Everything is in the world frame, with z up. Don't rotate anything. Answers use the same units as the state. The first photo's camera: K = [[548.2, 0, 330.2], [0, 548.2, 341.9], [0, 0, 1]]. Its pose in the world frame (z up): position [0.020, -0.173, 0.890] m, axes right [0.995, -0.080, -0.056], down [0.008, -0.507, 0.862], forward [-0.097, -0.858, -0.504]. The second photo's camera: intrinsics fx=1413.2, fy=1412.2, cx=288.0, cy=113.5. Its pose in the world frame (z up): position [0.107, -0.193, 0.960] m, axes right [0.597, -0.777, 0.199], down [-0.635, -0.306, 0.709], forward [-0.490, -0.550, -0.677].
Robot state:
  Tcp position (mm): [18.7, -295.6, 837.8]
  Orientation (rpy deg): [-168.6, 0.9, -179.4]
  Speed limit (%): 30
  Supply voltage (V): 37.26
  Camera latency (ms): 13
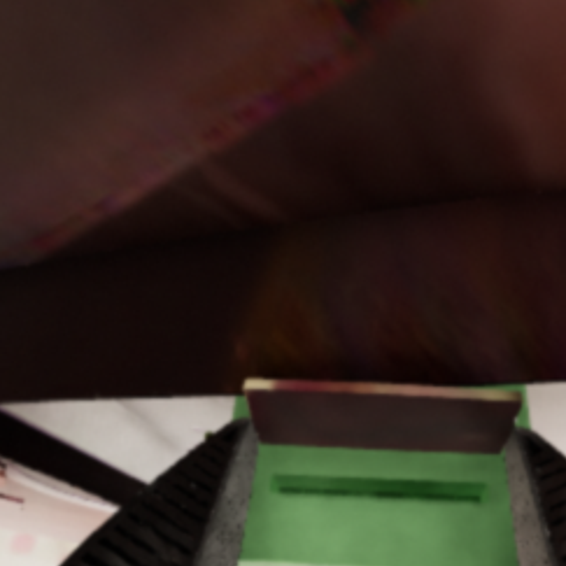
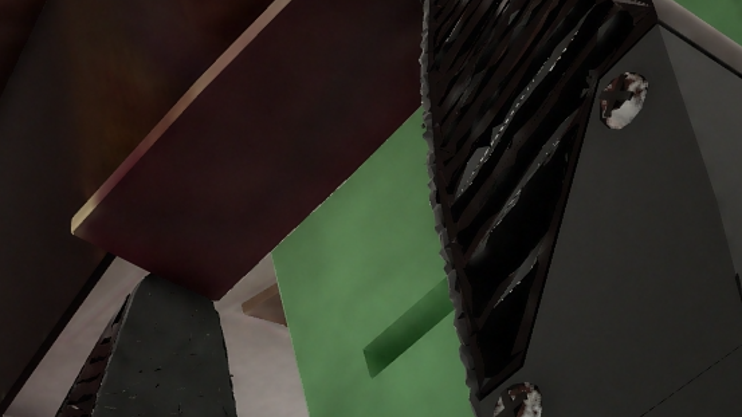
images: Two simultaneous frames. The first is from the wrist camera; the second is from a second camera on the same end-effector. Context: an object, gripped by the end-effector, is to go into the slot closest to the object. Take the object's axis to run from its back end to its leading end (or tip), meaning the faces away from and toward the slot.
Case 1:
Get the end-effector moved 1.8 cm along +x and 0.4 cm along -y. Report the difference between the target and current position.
[18.0, -4.0, 0.0]

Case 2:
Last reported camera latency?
13 ms

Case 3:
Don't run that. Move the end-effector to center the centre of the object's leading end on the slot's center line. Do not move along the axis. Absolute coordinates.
[18.6, -295.6, 840.1]
